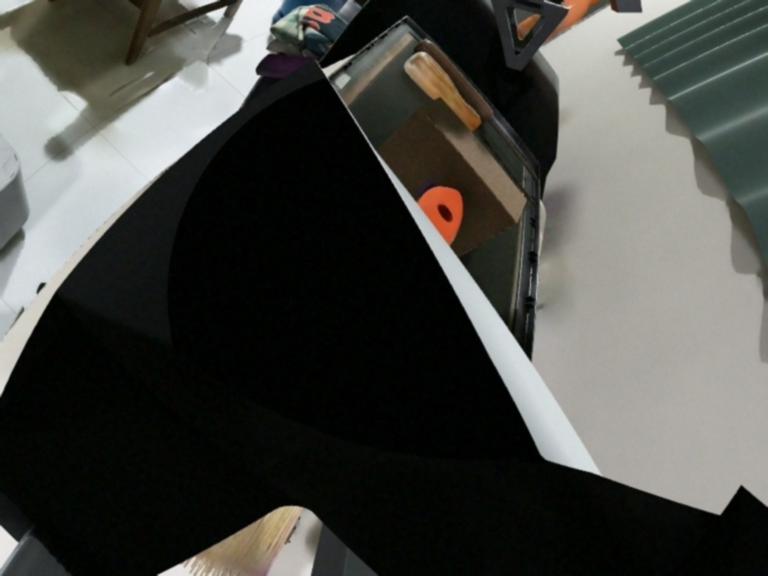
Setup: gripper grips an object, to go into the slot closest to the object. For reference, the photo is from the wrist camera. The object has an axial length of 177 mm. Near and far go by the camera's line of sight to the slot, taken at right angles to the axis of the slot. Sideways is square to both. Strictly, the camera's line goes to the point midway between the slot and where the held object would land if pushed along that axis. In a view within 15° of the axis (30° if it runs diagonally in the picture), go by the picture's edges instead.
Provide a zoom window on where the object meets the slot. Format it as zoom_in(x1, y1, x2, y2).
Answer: zoom_in(400, 110, 540, 250)
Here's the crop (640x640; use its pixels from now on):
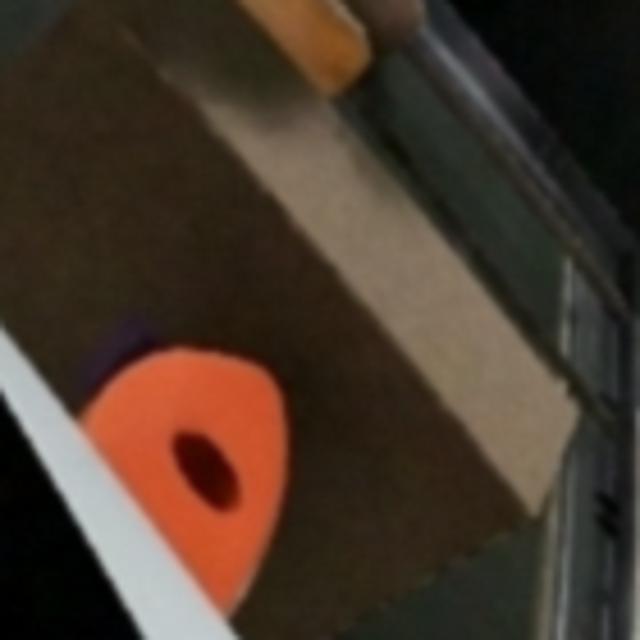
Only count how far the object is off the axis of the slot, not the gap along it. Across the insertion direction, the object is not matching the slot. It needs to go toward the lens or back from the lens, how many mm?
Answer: Back from the lens, 15 mm.
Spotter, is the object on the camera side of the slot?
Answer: Yes
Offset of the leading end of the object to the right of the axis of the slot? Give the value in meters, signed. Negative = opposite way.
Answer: 0.003
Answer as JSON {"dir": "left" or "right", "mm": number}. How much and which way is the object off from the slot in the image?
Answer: {"dir": "right", "mm": 3}
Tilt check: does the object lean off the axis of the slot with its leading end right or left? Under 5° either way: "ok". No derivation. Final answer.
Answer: ok
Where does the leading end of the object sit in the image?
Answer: (251, 396)
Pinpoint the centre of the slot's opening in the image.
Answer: (179, 438)
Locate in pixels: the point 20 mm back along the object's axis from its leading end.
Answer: (179, 478)
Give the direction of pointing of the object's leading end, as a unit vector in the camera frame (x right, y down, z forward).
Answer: [0.49, -0.58, 0.65]
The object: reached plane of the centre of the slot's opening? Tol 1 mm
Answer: No
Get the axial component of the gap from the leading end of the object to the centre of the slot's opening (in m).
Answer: 0.008 m
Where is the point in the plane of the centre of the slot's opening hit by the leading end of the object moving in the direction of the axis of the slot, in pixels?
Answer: (274, 367)
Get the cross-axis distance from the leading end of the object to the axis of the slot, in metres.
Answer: 0.016 m
